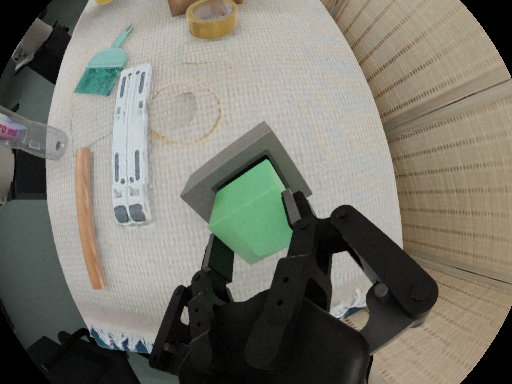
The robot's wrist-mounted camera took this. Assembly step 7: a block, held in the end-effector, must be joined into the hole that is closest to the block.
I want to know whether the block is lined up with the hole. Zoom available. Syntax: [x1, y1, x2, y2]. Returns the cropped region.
[170, 100, 310, 240]
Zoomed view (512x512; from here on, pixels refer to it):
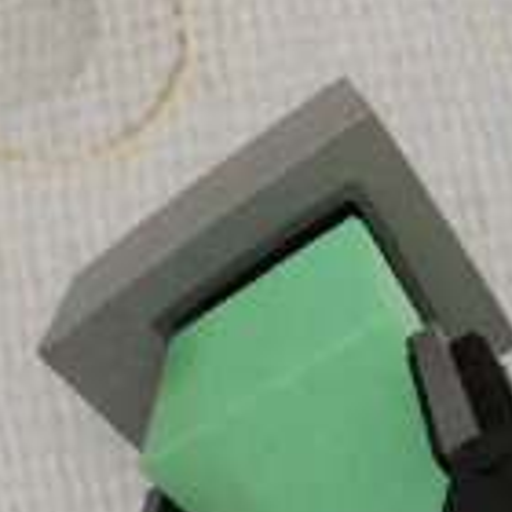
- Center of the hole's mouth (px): [315, 337]
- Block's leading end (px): [319, 353]
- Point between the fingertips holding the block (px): [311, 450]
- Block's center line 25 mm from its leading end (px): [323, 411]
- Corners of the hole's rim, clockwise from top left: [166, 325], [349, 198], [455, 349], [286, 452]
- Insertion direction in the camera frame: [-0.08, -0.50, 0.86]
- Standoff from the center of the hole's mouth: 0.86 cm
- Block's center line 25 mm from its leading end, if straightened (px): [329, 411]
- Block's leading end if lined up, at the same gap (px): [318, 354]
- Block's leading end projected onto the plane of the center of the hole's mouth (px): [316, 336]

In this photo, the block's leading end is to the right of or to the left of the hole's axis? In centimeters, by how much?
0.02 cm right

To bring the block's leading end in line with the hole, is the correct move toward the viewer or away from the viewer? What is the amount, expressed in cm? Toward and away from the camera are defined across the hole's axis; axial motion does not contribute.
0.02 cm away

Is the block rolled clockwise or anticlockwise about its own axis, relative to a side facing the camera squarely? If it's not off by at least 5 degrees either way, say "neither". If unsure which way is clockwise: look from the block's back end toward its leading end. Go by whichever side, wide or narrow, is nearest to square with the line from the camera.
Anticlockwise

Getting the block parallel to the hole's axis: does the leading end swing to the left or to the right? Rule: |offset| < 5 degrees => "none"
none
